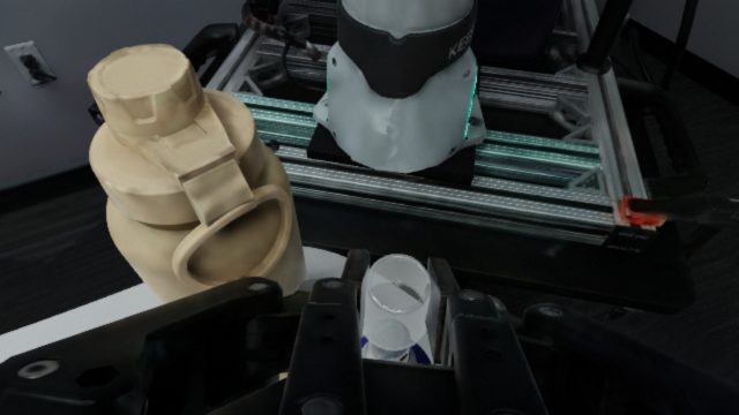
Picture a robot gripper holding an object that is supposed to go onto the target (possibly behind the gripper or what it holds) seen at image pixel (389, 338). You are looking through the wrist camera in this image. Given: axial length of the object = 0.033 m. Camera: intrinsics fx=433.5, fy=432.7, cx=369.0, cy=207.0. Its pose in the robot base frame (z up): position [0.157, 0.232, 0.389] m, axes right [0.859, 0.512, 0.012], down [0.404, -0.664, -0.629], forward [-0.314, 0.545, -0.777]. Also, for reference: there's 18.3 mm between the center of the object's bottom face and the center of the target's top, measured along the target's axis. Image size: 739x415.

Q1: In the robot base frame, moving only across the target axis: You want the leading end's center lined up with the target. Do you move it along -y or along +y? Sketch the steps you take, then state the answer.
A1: Move right ≈ -0.1 mm, along [0.93, 0.38, 0.00]
Move to the far side ≈ -1.9 mm, along [-0.38, 0.93, 0.00]
y: -0.1 × 0.38 + -1.9 × 0.93 = -1.8 mm
So: -y
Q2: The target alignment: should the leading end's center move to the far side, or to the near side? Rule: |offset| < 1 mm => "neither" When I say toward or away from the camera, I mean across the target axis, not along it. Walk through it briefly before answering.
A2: Leading end at x=393, y=314, target at x=389, y=338
Gap along the axis ≈ 18.3 mm
Pushed straight on, it lands at x=390, y=333
Its miss has a component of 4.4 px to the far side
Scale that way ≈ 2.3 px/mm
Offset = 4.4 / 2.3 = 1.9 mm
So: Near side
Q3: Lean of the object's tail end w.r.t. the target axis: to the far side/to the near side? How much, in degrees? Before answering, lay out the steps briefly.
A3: If it were straight, the object would be seen about 25° from end-on
It's seen about 18° from end-on
Its tail end leans 25 - 18 = 7° to the near side, so its leading end points to the far side
So: Near side, 7°
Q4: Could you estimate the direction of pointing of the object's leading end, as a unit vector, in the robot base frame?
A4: [-0.06, 0.11, -0.99]
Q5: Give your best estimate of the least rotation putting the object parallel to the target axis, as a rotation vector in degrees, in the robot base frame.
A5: [-7, -3, 0]
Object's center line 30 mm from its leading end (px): x=397, y=285
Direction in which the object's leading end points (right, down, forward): [-0.01, 0.52, 0.85]
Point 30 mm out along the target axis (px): x=393, y=305
